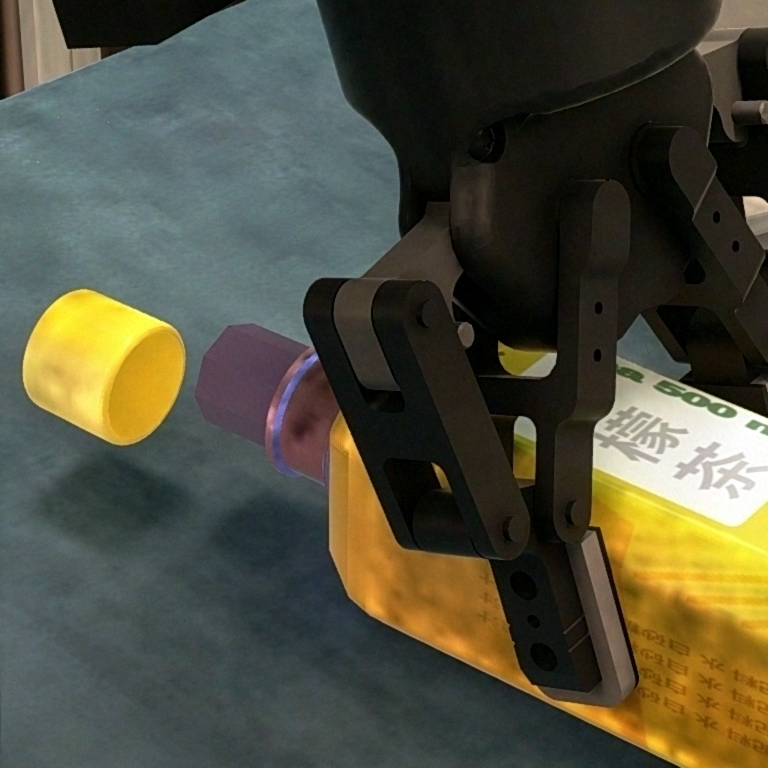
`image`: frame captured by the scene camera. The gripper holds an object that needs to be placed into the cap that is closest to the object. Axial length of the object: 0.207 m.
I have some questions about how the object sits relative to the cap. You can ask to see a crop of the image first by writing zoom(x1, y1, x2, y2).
zoom(70, 230, 370, 530)
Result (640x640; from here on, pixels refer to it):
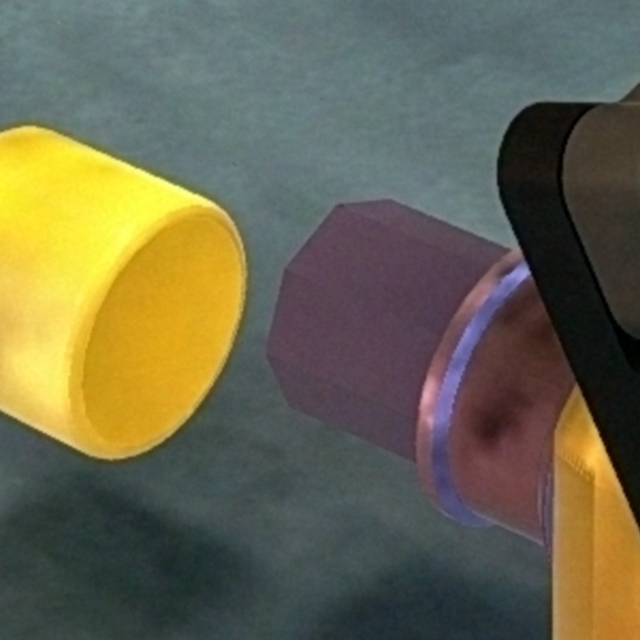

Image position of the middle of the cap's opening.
(162, 333)

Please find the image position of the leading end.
(338, 301)

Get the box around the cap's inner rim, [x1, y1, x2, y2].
[82, 218, 240, 445]

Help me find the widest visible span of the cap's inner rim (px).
244

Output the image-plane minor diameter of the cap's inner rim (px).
132

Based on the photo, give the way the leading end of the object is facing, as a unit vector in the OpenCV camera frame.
[-0.80, -0.35, 0.49]

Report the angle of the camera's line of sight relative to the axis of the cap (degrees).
57

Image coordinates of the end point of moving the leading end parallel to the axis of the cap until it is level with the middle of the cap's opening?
(251, 261)

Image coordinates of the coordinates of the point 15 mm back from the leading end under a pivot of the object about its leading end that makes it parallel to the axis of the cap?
(449, 353)

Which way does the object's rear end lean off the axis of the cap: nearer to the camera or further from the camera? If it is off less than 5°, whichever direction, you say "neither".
neither

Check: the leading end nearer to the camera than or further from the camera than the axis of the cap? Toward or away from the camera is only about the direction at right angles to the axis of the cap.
further

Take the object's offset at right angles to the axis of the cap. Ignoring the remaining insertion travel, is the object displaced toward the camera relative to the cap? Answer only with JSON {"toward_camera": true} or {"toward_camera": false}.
{"toward_camera": false}

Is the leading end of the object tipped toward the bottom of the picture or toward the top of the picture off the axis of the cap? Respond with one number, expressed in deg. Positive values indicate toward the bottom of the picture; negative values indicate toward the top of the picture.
+1

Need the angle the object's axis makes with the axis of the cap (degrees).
1
